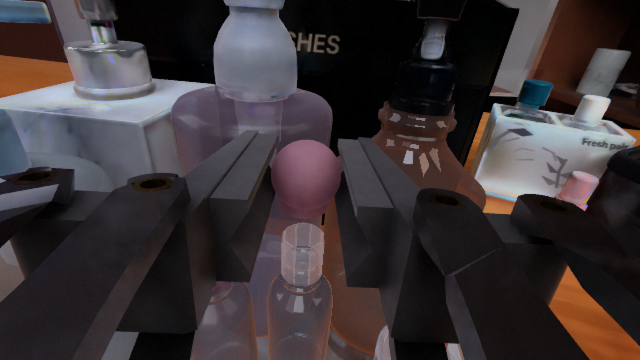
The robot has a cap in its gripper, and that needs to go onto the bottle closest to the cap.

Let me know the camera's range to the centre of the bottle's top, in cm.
12.6 cm
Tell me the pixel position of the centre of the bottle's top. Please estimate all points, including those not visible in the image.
x=303, y=235
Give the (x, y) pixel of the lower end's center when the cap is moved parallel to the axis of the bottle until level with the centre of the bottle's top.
x=303, y=235
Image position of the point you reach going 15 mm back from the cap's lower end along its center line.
x=306, y=170
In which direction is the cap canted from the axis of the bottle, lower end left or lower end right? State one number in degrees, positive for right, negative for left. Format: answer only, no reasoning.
-1
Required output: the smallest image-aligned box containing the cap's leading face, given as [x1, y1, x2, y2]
[279, 188, 329, 219]
